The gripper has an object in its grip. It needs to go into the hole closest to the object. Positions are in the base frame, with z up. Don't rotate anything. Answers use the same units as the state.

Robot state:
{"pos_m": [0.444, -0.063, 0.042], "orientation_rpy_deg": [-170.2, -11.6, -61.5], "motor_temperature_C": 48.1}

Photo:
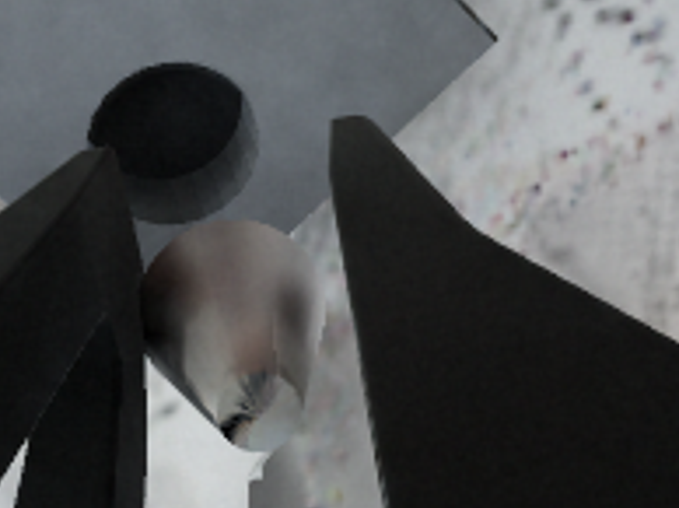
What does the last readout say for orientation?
[-170.2, -11.6, -61.5]

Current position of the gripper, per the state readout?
[0.444, -0.063, 0.042]
